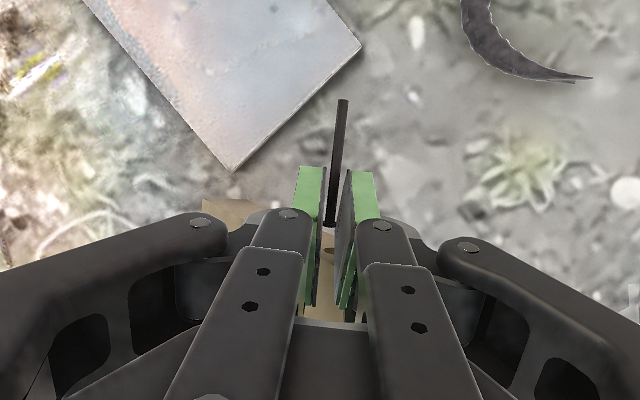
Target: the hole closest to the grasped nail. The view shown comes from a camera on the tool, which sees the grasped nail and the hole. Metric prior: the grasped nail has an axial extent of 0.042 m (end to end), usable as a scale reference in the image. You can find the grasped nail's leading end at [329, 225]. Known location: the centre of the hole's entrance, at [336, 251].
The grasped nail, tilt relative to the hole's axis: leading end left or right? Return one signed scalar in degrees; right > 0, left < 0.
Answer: 0

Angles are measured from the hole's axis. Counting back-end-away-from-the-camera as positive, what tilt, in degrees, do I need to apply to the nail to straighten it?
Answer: 5 degrees

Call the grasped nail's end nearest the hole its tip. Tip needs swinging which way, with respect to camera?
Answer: Toward the camera.

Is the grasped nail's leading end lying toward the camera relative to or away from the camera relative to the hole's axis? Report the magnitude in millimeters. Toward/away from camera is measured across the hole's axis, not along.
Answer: toward, 14 mm

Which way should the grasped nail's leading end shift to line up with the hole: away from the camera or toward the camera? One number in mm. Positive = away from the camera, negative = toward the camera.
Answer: 14

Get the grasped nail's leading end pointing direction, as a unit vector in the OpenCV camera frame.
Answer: [-0.10, 0.97, 0.21]

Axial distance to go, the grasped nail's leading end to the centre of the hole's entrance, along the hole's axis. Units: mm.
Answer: 12 mm

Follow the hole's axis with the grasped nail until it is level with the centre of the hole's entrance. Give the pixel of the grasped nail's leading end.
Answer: [325, 260]
